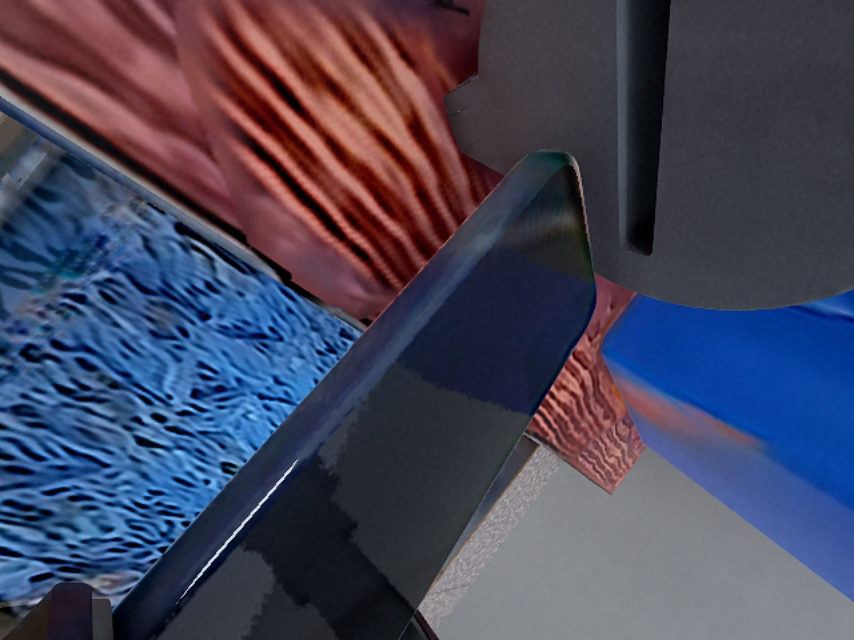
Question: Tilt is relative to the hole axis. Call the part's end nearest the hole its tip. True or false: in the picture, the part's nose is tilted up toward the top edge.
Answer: True
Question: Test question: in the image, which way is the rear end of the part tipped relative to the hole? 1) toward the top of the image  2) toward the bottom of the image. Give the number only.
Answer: 2
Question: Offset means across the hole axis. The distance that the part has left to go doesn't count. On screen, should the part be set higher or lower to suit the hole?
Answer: higher
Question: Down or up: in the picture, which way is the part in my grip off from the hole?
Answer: down
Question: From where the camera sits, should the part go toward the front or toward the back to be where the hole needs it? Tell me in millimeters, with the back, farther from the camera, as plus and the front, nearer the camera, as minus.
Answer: -19.8 mm
